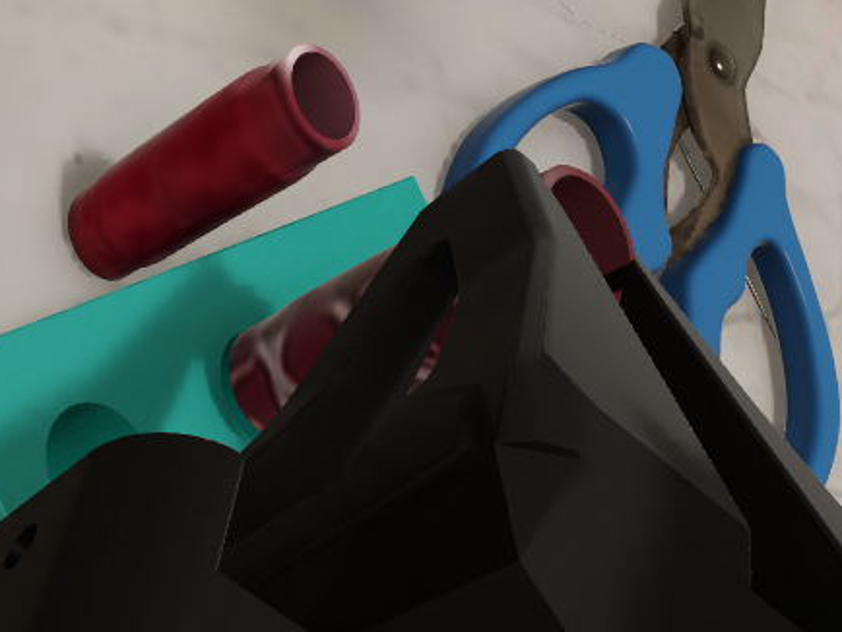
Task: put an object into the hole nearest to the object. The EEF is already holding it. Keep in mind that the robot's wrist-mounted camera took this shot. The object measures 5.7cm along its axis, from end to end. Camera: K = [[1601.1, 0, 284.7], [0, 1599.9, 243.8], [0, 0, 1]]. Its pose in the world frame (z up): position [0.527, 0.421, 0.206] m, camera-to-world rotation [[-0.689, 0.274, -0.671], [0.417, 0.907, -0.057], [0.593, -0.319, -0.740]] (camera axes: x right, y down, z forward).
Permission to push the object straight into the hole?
Not yet. Shift the object 0.3 cm further from the camera. Then slide it straight in.
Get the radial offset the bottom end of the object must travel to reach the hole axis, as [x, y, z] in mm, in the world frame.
[-2.6, 0.5, 0.0]
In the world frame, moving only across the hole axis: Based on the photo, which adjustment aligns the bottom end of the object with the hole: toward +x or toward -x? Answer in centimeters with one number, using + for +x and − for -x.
-0.3
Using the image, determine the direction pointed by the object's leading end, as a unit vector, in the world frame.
[-0.01, 0.02, -1.00]
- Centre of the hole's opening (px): (268, 390)
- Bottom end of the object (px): (271, 386)
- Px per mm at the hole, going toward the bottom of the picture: 7.6
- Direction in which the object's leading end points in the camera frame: [-0.58, 0.34, 0.74]
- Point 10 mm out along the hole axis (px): (314, 371)
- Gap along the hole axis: 0.4 cm
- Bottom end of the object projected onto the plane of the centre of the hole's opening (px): (253, 393)
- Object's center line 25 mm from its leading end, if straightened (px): (396, 331)
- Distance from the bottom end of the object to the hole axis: 0.3 cm
